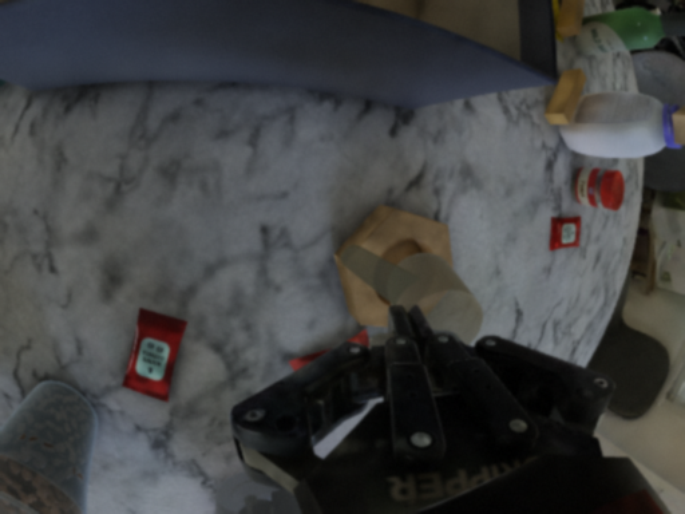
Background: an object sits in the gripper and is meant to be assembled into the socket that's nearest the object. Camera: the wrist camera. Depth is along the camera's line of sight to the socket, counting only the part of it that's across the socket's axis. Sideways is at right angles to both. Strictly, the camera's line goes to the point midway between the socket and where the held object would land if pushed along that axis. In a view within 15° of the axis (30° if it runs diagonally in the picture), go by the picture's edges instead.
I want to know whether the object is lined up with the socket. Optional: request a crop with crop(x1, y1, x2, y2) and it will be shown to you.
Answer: crop(330, 190, 510, 370)
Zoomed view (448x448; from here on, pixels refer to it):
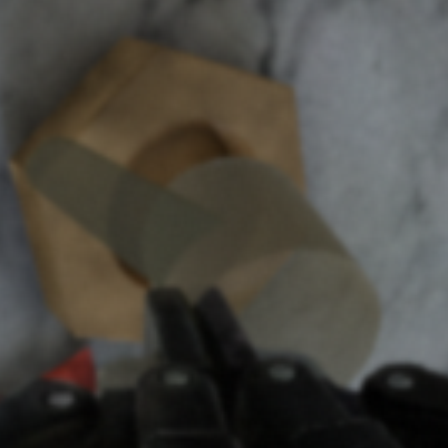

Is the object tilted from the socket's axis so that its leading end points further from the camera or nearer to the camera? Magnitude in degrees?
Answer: Further, 10°

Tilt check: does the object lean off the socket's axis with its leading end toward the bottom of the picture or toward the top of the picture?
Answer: Up
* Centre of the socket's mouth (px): (189, 209)
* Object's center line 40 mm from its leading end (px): (270, 322)
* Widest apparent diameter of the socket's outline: 182 px
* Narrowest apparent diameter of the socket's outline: 146 px
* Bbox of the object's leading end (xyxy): [141, 154, 303, 301]
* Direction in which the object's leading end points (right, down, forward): [-0.05, -0.42, 0.90]
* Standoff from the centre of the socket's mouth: 18.3 mm
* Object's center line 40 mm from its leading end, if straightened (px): (322, 289)
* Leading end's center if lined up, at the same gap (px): (225, 230)
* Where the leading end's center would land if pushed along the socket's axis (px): (188, 210)
